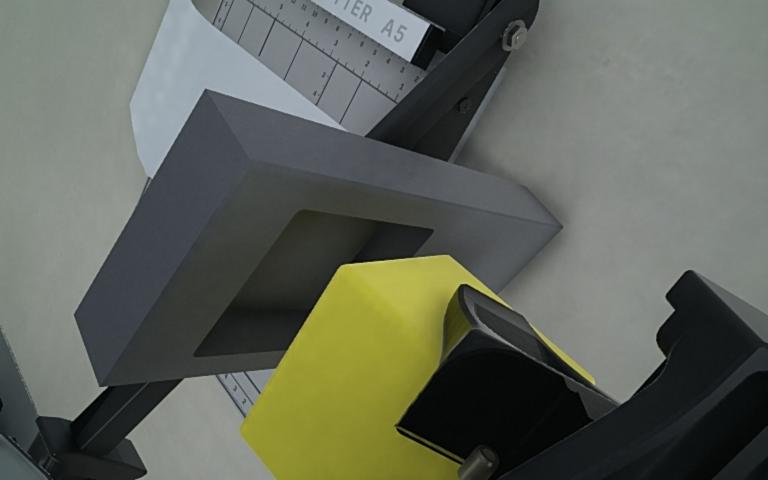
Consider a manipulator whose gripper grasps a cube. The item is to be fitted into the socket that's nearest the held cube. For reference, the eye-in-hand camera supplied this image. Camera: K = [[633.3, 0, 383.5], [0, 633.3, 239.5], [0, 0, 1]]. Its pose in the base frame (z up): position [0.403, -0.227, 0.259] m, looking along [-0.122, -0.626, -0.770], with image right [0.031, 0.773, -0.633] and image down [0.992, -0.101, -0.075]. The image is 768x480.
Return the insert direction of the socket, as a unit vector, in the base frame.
[-0.78, -0.63, 0.00]
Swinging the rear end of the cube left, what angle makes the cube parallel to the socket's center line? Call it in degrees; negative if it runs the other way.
12
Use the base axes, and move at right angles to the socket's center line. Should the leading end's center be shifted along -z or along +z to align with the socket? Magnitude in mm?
+z, 0.5 mm
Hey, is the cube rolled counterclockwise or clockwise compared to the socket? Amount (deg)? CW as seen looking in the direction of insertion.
clockwise, 1°
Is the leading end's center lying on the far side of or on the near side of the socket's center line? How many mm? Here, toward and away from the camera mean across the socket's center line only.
far side, 0.3 mm
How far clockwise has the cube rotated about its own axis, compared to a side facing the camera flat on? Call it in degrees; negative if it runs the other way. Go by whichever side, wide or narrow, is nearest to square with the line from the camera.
-30
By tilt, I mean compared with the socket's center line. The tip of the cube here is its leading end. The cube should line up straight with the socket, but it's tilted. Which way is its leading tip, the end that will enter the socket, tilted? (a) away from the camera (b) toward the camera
b
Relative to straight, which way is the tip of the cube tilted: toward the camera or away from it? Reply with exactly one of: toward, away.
toward
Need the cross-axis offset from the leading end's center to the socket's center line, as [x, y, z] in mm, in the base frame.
[0.1, -0.1, 0.5]
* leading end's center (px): (349,334)
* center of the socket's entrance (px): (320,290)
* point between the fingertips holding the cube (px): (418,397)
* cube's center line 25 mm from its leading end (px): (407,392)
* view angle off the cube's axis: 70°
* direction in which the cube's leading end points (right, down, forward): [-0.69, -0.61, 0.40]
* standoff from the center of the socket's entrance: 18.1 mm
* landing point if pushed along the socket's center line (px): (321,289)
